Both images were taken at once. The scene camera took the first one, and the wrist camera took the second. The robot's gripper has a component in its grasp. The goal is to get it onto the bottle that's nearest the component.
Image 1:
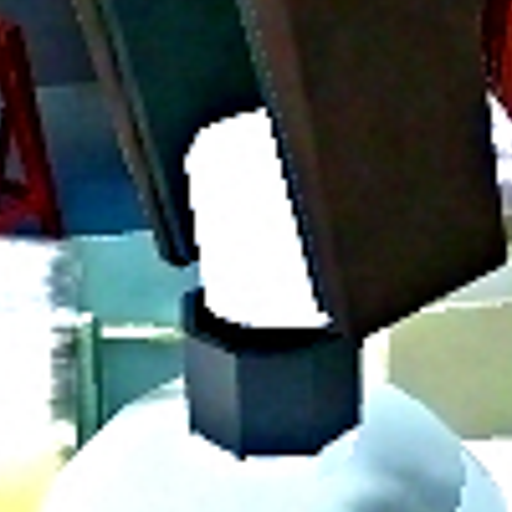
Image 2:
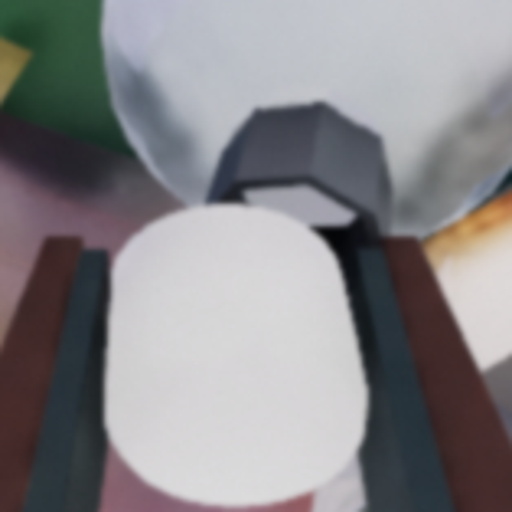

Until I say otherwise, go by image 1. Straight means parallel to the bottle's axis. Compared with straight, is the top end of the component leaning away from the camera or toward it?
Away
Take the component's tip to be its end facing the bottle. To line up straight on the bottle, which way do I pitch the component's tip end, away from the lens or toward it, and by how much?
Away from the lens, 10°
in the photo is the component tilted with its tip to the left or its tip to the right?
right
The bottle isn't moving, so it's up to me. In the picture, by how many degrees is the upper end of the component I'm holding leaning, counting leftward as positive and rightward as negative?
7°
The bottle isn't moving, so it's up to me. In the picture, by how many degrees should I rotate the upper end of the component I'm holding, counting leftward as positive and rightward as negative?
-7°
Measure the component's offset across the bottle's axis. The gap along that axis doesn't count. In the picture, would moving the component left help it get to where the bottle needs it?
Yes
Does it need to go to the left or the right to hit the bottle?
left
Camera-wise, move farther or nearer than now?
Farther
